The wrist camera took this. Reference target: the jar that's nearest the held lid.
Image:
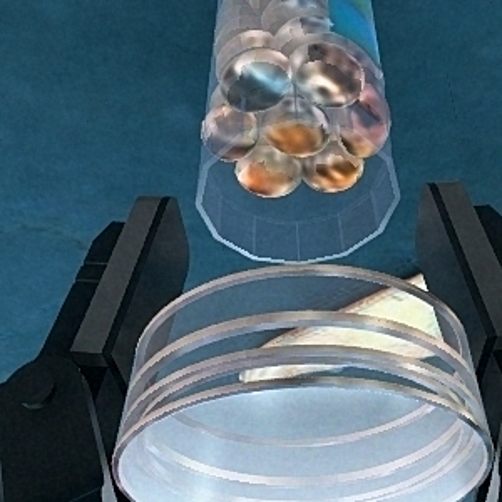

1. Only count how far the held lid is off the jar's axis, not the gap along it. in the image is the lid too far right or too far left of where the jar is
too far left
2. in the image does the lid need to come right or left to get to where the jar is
right
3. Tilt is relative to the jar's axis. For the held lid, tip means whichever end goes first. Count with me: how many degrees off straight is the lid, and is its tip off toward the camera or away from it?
2 degrees, away from the camera.
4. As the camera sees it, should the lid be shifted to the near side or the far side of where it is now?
the far side
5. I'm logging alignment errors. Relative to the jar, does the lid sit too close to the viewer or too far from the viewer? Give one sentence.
It sits too close to the viewer.
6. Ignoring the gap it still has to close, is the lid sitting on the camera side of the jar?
Yes
